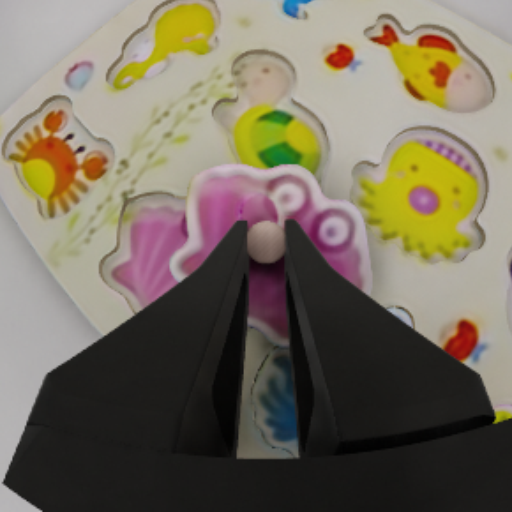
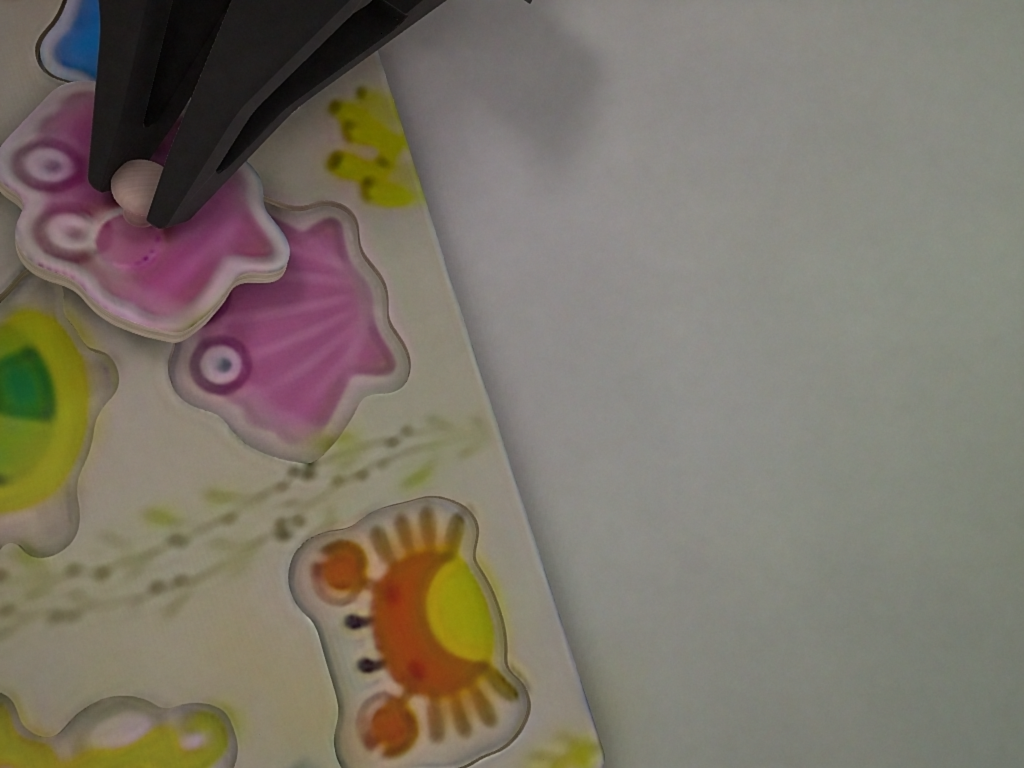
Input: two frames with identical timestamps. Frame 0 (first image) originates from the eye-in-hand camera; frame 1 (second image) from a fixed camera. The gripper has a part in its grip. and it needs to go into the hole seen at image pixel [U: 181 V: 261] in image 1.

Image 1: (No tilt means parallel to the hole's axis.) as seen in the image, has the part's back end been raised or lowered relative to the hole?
it's been lowered.
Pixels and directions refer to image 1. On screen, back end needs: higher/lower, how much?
Higher, 20°
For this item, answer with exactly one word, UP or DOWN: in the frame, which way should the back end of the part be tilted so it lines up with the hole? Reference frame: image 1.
UP
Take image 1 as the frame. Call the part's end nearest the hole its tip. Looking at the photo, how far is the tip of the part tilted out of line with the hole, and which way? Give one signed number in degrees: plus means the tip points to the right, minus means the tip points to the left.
-3°
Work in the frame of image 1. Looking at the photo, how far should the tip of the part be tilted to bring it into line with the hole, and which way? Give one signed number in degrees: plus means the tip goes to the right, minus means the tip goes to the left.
3°
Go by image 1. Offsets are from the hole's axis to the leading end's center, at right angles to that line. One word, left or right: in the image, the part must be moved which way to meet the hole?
left
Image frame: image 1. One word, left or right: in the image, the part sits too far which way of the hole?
right
